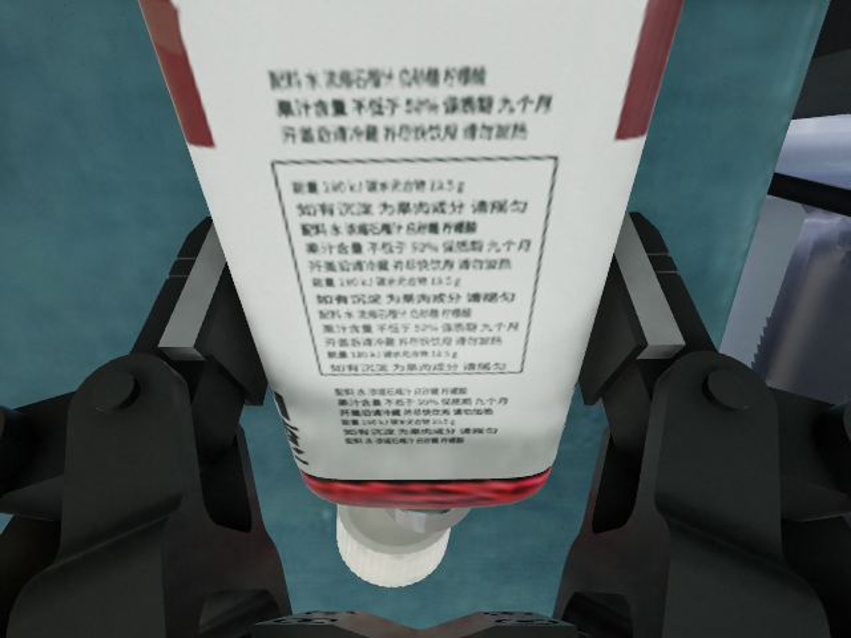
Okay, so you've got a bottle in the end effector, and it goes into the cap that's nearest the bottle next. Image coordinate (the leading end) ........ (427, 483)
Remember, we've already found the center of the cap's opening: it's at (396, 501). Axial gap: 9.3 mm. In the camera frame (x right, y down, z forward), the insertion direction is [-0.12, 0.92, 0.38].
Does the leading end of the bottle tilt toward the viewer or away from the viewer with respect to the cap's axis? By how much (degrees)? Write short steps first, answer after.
If it were straight, the bottle would be seen about 45° from end-on
It's seen about 32° from end-on
Its back end leans 45 - 32 = 13° toward the viewer, so its leading end points away from the viewer
Final answer: Away, 13°
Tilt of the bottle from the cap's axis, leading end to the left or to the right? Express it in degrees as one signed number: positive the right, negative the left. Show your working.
Leading end at (427, 483)
50 mm back along its center line: (424, 375)
If it were straight, that would be at (448, 353)
The difference has a component of 21.1 px to the left
At about 3.58 px/mm, that's 21.1 / 3.58 = 5.9 mm
Its back end leans asin(5.9 / 50) = 7° that way, so its leading end points to the right
Final answer: 7
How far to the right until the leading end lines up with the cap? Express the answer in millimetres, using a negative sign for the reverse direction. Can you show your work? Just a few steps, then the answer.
Leading end at (427, 483), cap at (396, 501)
Gap along the axis ≈ 9.3 mm
Pushed straight in, it lands at (424, 503)
Its miss has a component of 27.7 px to the right
Scale that way ≈ 2.87 px/mm
Offset = 27.7 / 2.87 = 9.7 mm
Final answer: -9.7
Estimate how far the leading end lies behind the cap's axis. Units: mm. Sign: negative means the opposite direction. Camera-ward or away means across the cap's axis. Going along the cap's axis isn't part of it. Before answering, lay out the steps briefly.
Leading end at (427, 483), cap at (396, 501)
Gap along the axis ≈ 9.3 mm
Pushed straight in, it lands at (424, 503)
Its miss has a component of 2.0 px away from the viewer
Scale that way ≈ 2.33 px/mm
Offset = 2.0 / 2.33 = 0.9 mm
Final answer: 0.9
